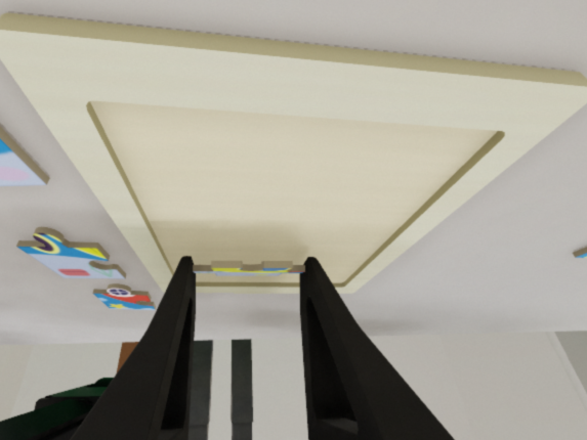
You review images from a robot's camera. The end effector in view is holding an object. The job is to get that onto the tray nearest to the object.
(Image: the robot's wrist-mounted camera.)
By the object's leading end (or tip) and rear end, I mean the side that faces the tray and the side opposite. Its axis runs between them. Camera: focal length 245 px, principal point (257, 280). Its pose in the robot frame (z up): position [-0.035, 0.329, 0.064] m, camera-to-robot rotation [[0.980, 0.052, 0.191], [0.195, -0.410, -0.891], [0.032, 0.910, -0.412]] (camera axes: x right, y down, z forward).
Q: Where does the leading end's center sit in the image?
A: (249, 266)

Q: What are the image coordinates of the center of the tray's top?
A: (277, 234)

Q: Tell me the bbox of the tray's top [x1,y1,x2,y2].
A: [83, 89, 507, 283]

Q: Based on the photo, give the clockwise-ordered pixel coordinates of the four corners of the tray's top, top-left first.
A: (83, 89), (507, 122), (343, 283), (178, 282)

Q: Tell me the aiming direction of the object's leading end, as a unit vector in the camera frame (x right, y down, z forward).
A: [-0.01, -1.00, 0.08]

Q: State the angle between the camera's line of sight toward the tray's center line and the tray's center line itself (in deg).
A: 55

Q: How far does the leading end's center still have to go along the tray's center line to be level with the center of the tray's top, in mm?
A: 5 mm

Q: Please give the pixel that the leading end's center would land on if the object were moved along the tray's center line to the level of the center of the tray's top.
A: (249, 254)

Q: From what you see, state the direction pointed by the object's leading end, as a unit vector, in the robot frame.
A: [-0.05, 0.34, -0.94]

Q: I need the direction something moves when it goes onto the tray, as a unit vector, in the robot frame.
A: [0.00, 0.00, -1.00]

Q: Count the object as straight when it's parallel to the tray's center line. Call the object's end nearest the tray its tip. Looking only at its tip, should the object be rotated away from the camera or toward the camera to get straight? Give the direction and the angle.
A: Away from the camera, 20°

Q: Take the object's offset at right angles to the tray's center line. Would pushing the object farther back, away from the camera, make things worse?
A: Yes

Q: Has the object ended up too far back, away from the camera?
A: Yes

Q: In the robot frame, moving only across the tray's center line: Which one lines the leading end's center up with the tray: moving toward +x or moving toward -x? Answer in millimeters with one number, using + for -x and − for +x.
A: -8

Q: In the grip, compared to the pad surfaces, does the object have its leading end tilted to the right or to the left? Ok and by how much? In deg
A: Can't tell exactly from this view: probably between 25° left and 14° right. A closer look or another angle would help.

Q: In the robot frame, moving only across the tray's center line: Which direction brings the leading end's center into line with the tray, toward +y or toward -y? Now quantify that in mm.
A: 16 mm +y
